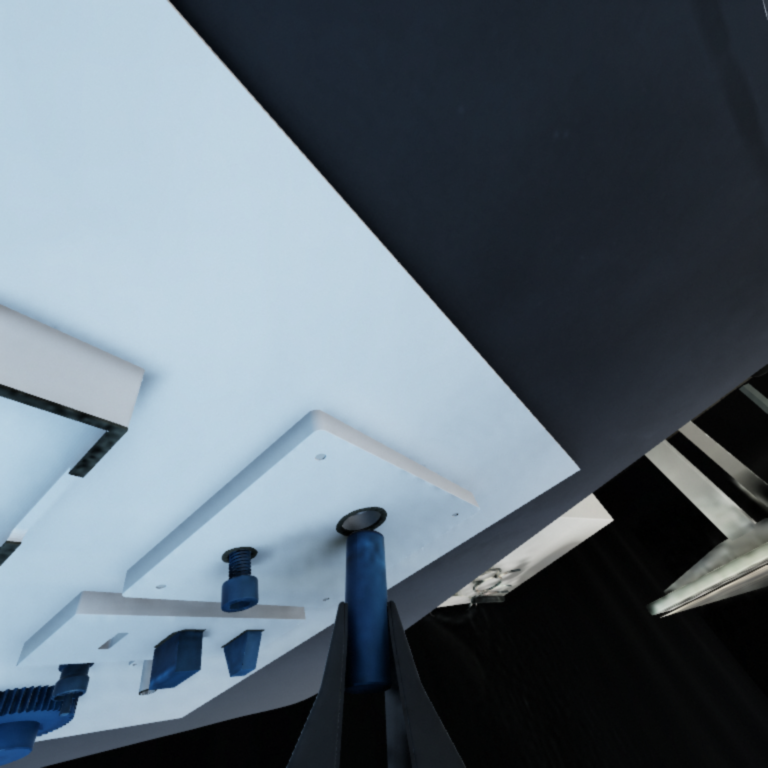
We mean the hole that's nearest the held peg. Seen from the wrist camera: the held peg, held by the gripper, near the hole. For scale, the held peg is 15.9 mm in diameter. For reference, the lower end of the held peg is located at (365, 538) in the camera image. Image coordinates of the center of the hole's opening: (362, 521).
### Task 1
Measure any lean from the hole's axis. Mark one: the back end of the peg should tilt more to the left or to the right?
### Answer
right

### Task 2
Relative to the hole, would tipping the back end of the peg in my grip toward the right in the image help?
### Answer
Yes

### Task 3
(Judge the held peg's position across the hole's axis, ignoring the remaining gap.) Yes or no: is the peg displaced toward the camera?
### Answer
No

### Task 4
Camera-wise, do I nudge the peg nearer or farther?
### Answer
nearer

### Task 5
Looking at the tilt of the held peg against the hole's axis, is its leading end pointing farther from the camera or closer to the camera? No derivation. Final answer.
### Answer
Farther

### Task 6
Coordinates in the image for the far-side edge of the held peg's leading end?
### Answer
(367, 546)

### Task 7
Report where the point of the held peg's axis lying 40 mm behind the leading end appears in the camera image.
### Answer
(367, 653)

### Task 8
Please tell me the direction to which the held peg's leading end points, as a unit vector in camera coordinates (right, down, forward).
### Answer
[-0.05, -0.66, 0.75]

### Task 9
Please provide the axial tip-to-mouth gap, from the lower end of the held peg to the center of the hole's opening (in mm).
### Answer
5 mm

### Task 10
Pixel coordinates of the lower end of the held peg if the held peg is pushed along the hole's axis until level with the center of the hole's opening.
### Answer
(362, 527)
